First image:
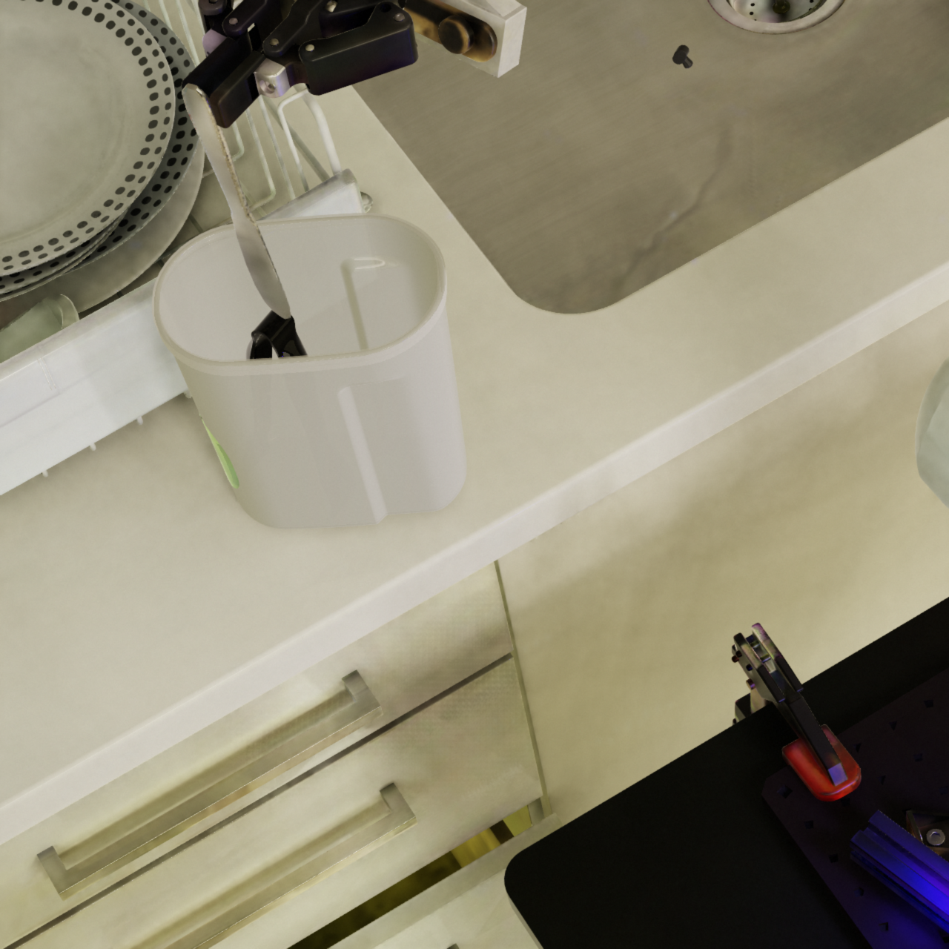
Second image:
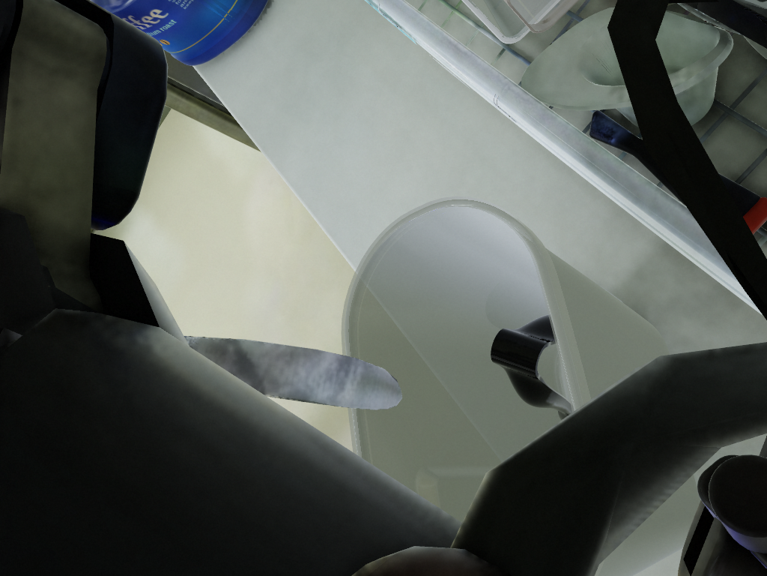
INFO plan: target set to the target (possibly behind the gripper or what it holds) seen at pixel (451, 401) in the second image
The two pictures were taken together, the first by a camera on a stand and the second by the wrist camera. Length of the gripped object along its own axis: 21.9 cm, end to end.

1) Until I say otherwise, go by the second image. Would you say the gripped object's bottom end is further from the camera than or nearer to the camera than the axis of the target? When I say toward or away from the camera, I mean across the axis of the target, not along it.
further

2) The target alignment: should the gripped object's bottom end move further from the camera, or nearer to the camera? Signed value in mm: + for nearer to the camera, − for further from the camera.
22.2

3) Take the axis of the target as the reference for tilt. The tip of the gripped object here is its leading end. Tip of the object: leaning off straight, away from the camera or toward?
Toward

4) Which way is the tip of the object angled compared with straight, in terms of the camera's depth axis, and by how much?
Toward the camera, 5°

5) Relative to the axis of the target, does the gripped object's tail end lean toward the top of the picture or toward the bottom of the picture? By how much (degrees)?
0°

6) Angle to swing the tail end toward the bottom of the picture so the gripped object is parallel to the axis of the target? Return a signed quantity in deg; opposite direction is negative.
0
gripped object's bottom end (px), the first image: (284, 317)
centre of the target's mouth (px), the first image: (298, 288)
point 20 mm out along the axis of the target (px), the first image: (292, 267)
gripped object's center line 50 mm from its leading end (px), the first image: (266, 270)
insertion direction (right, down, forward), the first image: [0.12, 0.54, 0.84]
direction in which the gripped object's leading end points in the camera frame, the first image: [0.14, 0.47, 0.87]
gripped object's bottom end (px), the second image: (401, 397)
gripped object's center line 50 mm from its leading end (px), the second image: (308, 383)
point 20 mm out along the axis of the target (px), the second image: (422, 397)
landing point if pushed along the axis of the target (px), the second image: (404, 397)
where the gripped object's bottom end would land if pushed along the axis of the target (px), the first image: (285, 320)
